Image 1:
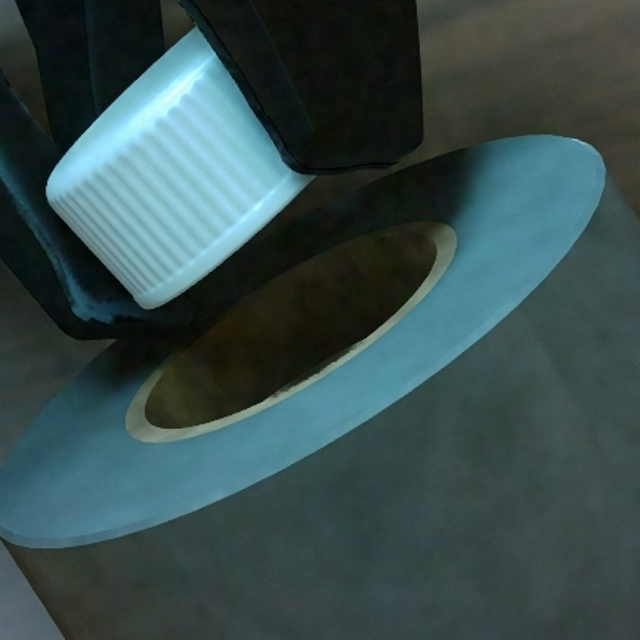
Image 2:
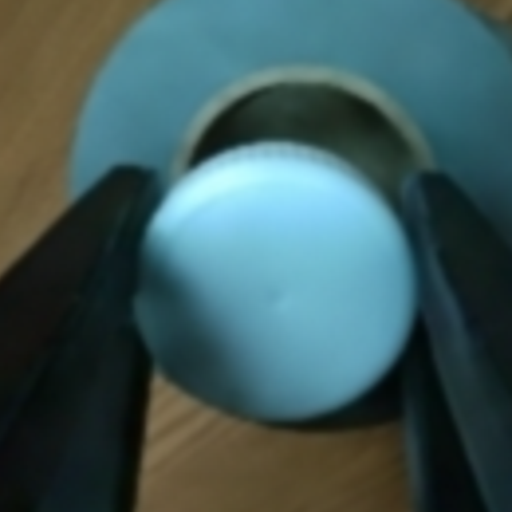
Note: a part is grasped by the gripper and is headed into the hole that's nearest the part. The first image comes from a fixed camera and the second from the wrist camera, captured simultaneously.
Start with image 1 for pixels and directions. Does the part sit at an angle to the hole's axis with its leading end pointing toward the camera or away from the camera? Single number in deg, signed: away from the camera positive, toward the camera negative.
-7

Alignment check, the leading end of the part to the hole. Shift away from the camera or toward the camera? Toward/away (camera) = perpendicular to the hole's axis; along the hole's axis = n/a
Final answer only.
Toward

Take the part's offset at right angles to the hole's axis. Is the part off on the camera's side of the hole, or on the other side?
the other side

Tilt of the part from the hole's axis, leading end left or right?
Right

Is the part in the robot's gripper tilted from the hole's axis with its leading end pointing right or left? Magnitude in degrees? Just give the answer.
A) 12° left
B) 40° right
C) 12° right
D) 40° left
C

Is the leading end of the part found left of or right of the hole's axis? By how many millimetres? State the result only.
Right, 4.2 mm

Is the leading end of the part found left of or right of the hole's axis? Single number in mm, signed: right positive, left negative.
4.2

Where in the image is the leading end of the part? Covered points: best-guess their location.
(262, 198)

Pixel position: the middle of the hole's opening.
(289, 329)

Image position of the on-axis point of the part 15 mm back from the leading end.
(153, 83)

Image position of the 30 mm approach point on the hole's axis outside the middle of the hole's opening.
(125, 62)

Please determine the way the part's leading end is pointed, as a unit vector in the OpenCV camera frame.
[0.68, 0.72, 0.13]

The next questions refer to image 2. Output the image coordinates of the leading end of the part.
(276, 267)

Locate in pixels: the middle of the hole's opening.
(300, 200)

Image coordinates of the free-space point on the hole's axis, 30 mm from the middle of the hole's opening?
(233, 243)

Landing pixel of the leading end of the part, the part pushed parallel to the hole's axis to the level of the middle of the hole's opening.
(296, 249)

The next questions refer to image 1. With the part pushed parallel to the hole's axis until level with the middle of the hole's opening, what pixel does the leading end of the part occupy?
(319, 292)

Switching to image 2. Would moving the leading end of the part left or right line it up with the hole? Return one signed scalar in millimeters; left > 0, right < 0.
-0.5

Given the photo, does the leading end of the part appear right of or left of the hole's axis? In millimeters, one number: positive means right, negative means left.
-0.5
